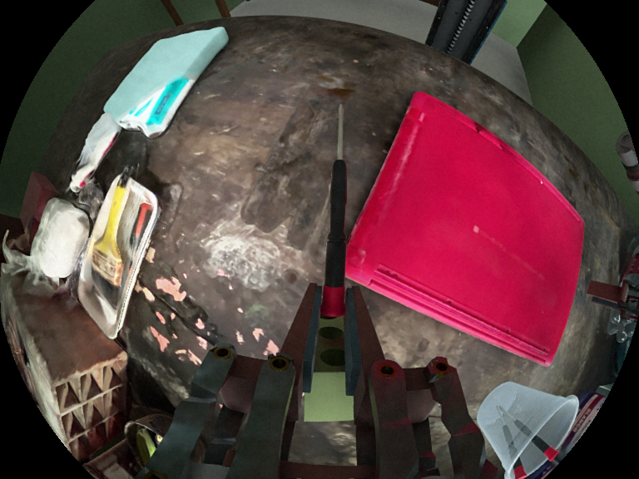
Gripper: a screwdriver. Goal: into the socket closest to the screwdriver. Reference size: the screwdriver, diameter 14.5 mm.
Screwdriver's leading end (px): [332, 312]
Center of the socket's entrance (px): [330, 332]
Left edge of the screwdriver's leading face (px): [319, 312]
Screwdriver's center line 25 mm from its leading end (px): [335, 268]
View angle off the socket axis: 60°
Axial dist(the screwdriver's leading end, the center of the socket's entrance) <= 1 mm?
No
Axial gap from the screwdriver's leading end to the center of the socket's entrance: 17 mm
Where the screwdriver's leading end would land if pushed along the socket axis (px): [330, 338]
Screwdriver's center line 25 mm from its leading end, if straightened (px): [335, 269]
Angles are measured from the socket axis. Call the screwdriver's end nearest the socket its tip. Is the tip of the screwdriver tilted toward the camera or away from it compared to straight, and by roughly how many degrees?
Toward the camera, 7°
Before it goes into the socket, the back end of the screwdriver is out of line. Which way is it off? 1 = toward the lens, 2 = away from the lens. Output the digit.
2
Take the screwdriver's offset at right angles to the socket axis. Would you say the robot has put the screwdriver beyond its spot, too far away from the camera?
No
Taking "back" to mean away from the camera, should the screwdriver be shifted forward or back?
back
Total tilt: 7°
